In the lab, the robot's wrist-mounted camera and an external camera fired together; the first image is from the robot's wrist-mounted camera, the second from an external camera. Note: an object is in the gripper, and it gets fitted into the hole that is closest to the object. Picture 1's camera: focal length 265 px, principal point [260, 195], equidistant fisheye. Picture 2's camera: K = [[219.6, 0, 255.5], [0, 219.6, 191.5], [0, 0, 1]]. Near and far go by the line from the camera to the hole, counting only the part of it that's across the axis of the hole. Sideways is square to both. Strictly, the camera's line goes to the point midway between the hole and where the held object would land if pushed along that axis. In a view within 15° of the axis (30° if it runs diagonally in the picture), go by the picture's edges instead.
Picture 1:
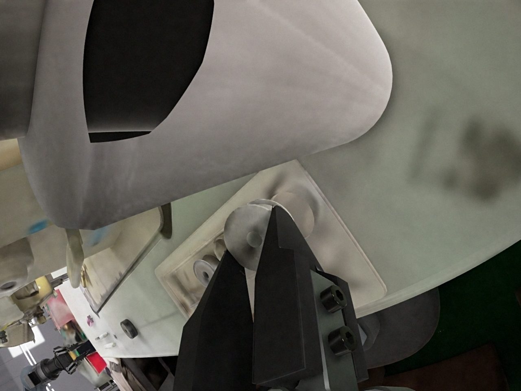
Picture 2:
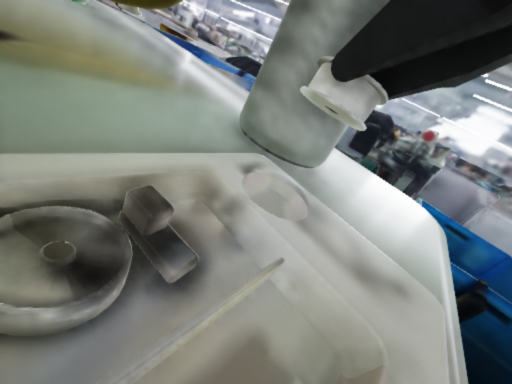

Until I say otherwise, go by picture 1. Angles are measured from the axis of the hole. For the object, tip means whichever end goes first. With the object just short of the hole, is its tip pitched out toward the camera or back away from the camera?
Back away from the camera
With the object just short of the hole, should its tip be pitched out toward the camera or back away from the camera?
Out toward the camera
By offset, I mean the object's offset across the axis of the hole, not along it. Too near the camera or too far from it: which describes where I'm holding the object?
Too near the camera.
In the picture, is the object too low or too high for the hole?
It's too high in the picture.
